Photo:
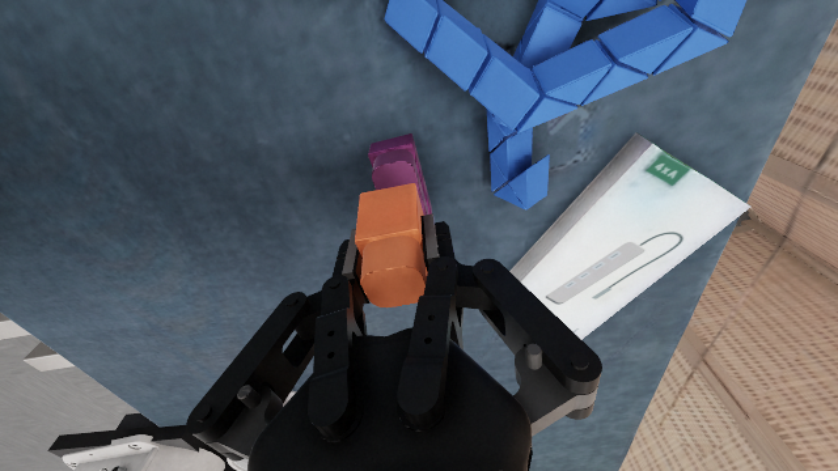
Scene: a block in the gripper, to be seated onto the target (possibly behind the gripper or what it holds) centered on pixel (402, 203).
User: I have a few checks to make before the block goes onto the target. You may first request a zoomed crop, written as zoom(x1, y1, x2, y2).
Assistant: zoom(270, 130, 550, 410)
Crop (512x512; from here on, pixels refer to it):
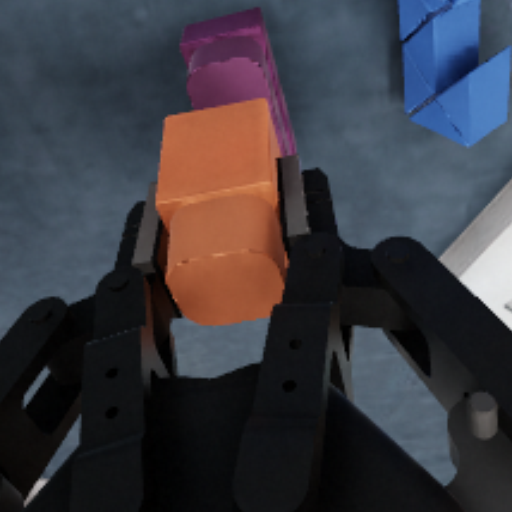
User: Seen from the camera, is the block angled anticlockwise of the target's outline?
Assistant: No
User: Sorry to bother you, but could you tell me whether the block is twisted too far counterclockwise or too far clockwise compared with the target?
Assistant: Clockwise
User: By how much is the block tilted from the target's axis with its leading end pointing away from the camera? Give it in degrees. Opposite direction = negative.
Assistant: -7.1
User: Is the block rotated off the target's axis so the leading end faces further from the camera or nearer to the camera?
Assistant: nearer
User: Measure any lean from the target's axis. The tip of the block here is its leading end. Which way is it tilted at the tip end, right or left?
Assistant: left
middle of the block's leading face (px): [240, 182]
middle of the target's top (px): [242, 134]
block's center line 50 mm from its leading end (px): [244, 306]
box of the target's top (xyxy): [178, 51, 297, 204]
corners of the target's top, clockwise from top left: [178, 71], [259, 51], [297, 189], [227, 204]
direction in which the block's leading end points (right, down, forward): [-0.06, -0.69, 0.72]
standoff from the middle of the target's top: 30.8 mm
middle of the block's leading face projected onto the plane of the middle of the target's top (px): [241, 133]
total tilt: 7.4°
